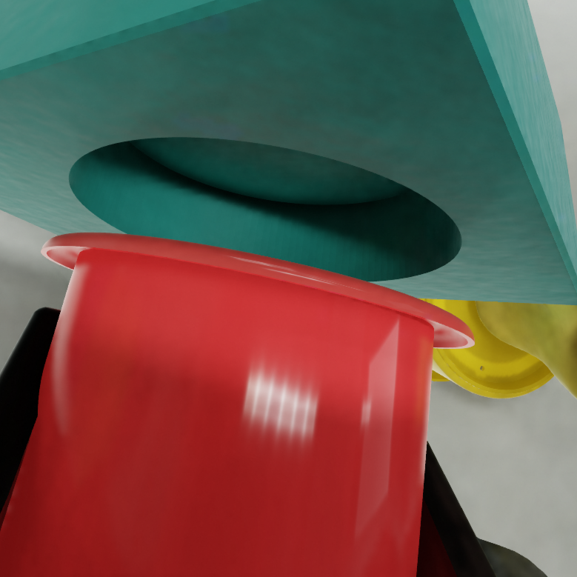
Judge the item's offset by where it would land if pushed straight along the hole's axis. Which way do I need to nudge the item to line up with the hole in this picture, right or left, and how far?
Left, 0.9 mm

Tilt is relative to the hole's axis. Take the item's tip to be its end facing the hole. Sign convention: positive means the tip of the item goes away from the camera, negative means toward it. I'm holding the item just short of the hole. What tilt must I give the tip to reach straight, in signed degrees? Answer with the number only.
5

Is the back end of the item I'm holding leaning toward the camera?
No.

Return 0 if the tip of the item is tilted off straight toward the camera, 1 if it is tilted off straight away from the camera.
0

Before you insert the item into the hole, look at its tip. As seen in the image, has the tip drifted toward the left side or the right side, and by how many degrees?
The right side, 2 degrees

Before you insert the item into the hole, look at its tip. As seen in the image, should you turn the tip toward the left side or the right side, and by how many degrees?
The left side, 2 degrees

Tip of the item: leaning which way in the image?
Right

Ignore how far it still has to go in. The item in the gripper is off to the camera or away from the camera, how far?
To the camera, 7.0 mm.

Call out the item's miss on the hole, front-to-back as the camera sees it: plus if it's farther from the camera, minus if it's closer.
-7.0 mm
